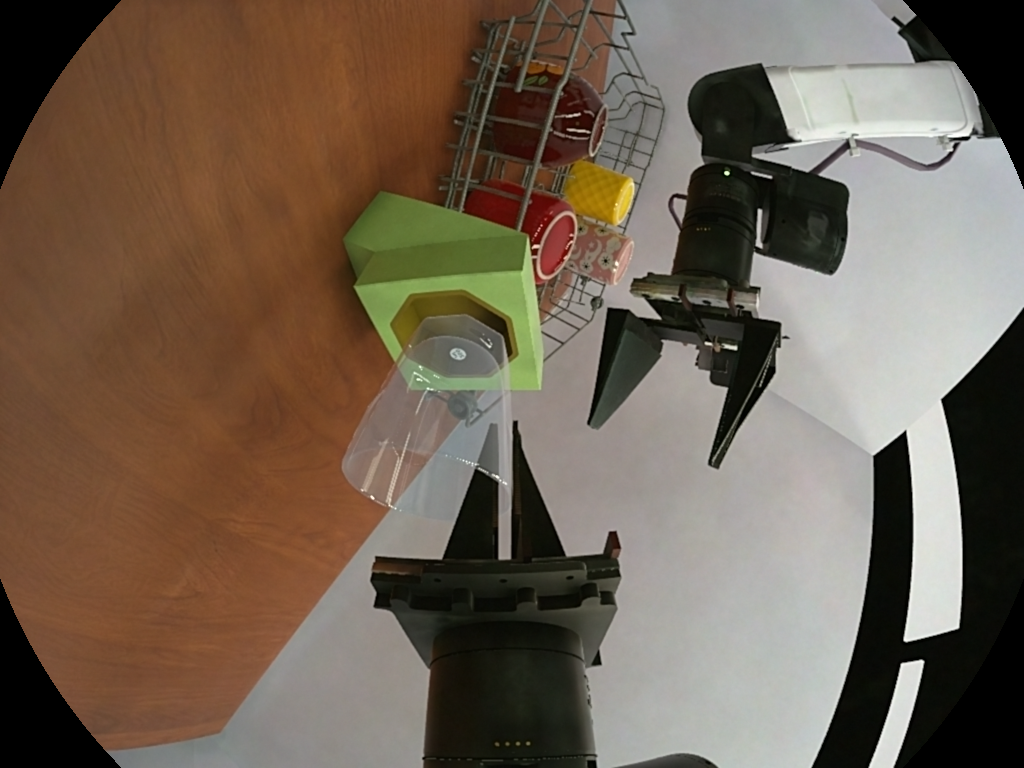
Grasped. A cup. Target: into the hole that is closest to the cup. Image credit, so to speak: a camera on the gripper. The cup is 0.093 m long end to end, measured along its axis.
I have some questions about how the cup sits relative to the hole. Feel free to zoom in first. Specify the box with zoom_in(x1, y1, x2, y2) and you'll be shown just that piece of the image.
zoom_in(290, 210, 660, 580)
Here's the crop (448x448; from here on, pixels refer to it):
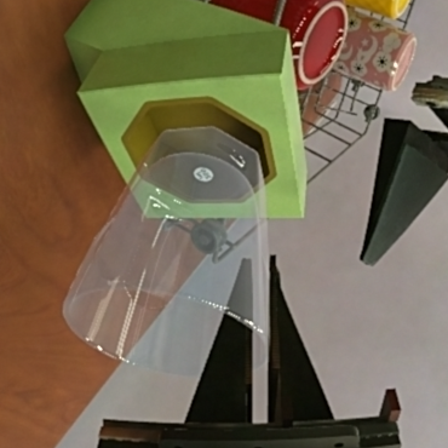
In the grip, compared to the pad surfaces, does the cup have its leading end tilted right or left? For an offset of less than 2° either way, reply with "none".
right
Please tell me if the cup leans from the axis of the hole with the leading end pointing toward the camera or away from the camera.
away
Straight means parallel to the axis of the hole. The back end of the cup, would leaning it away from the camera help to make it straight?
Yes
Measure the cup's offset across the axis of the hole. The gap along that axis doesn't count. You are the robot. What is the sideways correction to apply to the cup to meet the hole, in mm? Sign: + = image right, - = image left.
-4.9 mm
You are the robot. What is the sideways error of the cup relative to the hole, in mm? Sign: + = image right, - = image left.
+4.9 mm
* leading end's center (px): (203, 171)
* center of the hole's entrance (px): (198, 156)
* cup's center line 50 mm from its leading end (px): (184, 252)
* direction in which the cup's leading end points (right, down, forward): [0.08, -0.76, 0.64]
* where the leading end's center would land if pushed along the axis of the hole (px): (207, 158)
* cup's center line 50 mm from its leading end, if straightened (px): (183, 256)
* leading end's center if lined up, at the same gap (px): (194, 169)
